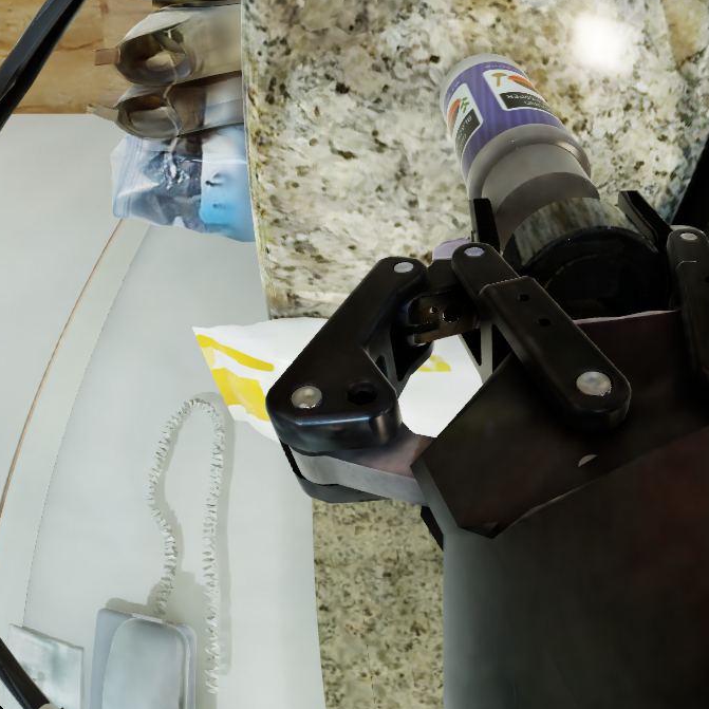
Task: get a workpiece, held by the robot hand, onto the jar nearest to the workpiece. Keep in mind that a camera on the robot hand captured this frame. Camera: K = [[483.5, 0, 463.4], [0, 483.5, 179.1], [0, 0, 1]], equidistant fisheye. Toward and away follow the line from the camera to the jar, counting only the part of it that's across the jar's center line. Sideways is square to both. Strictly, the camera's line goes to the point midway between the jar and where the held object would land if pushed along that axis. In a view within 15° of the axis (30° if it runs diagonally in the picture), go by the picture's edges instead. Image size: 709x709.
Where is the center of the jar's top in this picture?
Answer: (548, 221)

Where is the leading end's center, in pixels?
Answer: (573, 266)

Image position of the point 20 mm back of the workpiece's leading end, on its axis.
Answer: (591, 301)

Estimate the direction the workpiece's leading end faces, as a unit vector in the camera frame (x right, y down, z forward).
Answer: [-0.04, -0.31, 0.95]

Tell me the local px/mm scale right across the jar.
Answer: 3.0

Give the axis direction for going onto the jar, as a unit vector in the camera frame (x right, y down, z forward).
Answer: [-0.17, -0.54, 0.82]

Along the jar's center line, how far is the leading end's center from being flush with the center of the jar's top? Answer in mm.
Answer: 23.1 mm

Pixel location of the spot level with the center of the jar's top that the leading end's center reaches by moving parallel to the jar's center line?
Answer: (550, 220)

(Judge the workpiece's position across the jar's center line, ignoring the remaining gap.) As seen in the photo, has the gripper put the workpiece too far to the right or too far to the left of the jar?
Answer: It has put it too far to the right.

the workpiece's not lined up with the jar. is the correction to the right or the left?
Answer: to the left

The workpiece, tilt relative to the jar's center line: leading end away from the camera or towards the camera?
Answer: Away
